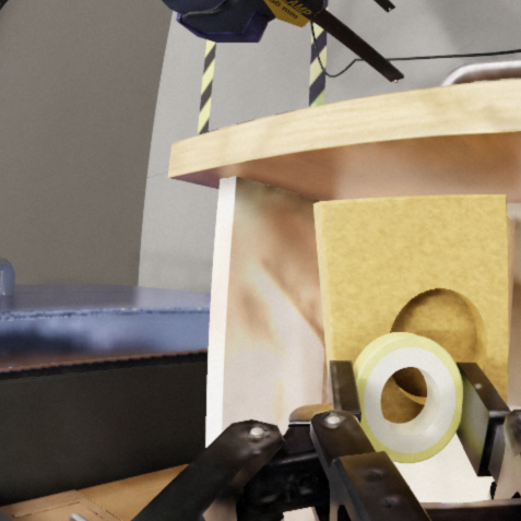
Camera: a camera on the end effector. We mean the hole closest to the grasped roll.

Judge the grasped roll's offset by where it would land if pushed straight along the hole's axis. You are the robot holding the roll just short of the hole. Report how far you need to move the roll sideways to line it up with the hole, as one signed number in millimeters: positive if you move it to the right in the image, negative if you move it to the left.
+16.8 mm
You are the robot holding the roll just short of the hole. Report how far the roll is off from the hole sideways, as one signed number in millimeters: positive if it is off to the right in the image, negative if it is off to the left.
-16.8 mm
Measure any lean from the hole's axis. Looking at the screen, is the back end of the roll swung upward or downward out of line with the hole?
upward
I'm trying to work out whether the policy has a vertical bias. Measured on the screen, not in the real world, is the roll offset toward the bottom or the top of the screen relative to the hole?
Bottom
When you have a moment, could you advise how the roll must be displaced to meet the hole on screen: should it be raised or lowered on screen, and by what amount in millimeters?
Raised, 12.1 mm
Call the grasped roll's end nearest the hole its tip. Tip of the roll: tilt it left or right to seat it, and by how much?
Left by 4°
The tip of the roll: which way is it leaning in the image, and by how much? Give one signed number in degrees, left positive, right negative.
-4°
